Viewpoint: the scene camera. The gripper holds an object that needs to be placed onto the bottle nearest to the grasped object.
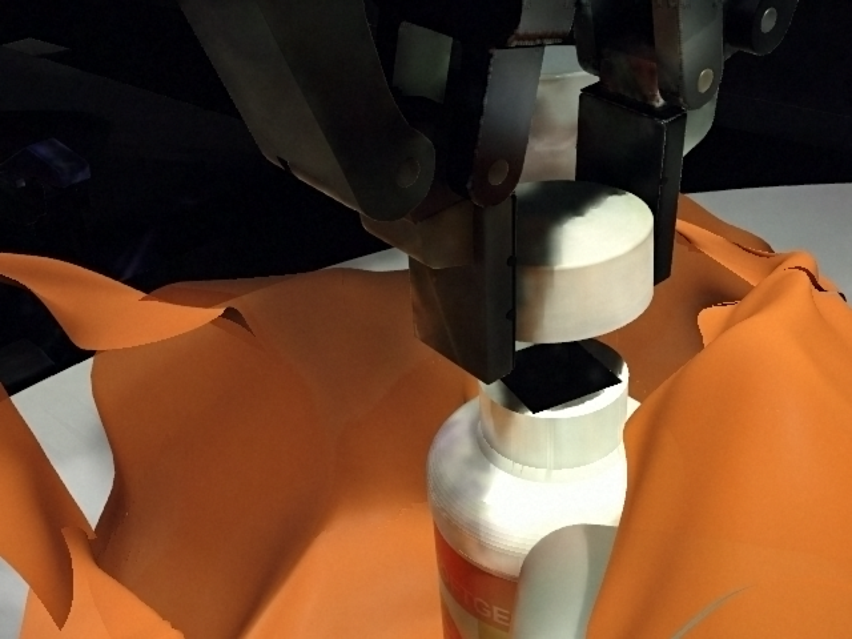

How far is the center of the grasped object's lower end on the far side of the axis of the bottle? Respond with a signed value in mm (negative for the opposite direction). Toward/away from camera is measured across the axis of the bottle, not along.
0
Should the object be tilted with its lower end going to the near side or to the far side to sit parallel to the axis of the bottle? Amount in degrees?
2.0° to the far side
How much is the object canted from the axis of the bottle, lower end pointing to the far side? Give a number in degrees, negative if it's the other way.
-2.0
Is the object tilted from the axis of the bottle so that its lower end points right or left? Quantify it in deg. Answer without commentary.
2.3° right
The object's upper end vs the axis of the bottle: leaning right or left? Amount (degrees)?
2.3° left
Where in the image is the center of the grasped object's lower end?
[551, 290]
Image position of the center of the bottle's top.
[552, 372]
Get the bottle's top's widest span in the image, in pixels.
150
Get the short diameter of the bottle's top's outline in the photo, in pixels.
85
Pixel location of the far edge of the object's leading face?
[551, 246]
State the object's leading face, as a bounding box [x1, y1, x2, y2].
[452, 246, 653, 343]
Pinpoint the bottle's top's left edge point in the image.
[477, 372]
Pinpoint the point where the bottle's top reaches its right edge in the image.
[629, 372]
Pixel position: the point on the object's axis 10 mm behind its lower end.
[548, 244]
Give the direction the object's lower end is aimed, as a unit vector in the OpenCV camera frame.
[0.11, 0.86, 0.49]
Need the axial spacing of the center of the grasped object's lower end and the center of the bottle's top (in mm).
19
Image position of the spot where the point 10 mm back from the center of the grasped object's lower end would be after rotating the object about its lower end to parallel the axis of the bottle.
[551, 245]
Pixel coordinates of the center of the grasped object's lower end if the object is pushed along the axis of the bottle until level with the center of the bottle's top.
[551, 371]
